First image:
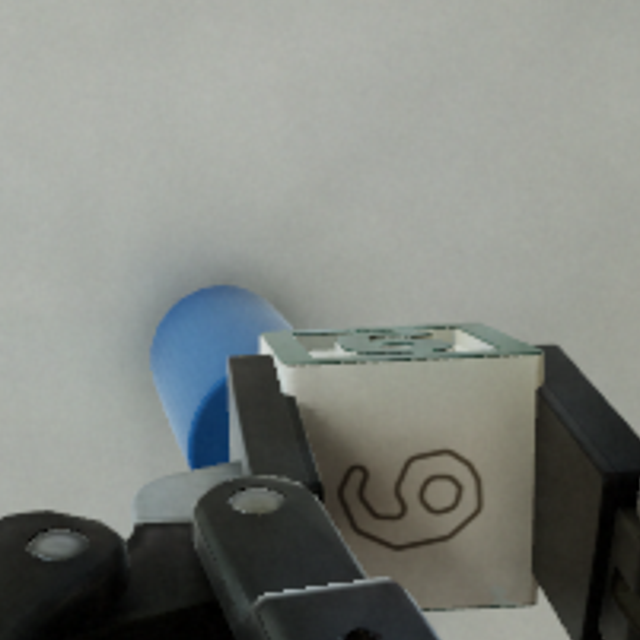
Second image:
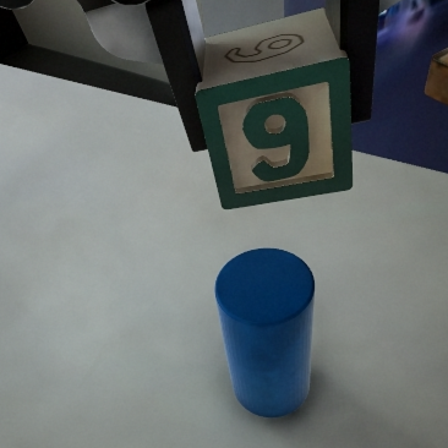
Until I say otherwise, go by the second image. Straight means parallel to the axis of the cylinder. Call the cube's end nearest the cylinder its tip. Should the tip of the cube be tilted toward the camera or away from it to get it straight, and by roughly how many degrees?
Away from the camera, 6°
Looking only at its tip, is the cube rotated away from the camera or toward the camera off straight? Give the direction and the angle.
Toward the camera, 6°
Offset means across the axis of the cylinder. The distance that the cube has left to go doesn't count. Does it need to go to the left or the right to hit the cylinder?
left
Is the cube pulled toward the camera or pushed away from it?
pushed
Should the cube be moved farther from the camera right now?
No
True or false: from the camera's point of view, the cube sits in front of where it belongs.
False
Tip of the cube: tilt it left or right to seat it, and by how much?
Left by 5°
